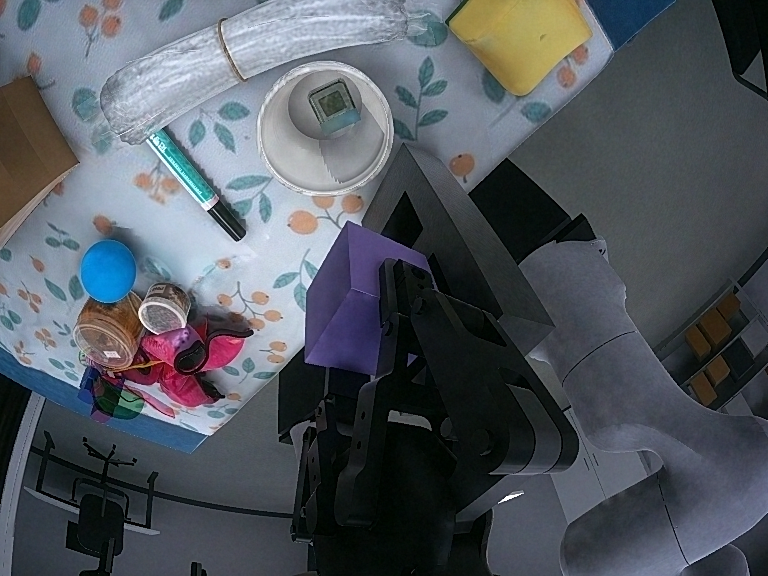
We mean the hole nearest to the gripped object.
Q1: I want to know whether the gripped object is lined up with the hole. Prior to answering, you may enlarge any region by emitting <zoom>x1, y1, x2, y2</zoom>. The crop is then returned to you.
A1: <zoom>270, 220, 520, 470</zoom>
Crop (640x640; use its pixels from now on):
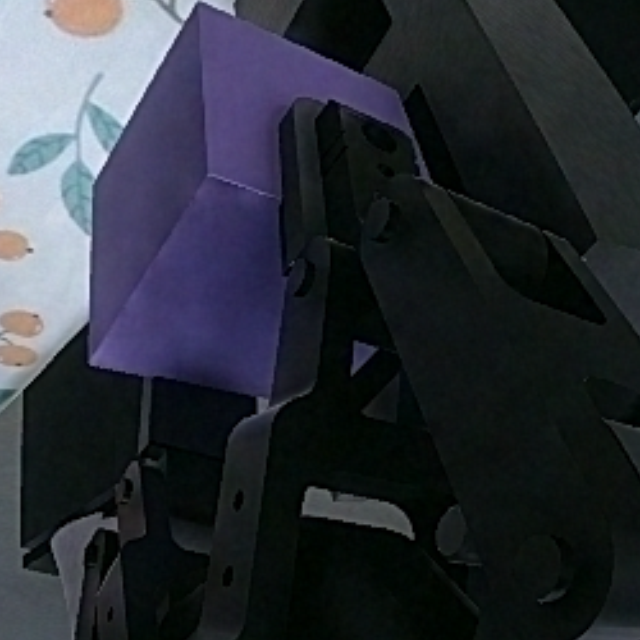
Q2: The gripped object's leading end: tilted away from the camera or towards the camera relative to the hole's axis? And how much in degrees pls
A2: away, 1°
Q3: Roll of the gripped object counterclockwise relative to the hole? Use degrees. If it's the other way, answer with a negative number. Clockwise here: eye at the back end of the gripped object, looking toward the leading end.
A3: -1
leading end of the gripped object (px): (363,247)
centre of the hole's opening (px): (384,253)
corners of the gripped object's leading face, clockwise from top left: (404,89), (464,264), (320,409), (291,235)
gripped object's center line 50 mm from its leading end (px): (139,180)
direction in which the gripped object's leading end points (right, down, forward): [0.86, 0.28, 0.41]
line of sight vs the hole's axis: 59°
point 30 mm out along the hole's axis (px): (256,225)
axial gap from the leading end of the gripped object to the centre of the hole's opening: 5 mm
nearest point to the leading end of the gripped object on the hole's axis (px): (364,248)
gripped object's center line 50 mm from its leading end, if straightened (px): (134,197)
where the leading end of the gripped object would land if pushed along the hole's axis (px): (384,252)
